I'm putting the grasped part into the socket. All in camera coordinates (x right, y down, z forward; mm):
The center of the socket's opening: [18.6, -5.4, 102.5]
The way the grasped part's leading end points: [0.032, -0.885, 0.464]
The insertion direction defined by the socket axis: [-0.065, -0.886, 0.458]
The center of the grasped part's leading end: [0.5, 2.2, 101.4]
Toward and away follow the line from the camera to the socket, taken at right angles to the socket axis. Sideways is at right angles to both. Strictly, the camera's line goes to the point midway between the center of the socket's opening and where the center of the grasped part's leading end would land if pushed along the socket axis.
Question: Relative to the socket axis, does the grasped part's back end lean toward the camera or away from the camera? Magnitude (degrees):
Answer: 1° toward
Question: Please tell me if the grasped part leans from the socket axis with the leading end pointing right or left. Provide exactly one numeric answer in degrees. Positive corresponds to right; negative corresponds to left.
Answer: +5
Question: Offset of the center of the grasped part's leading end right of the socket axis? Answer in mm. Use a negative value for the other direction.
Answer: -18.7
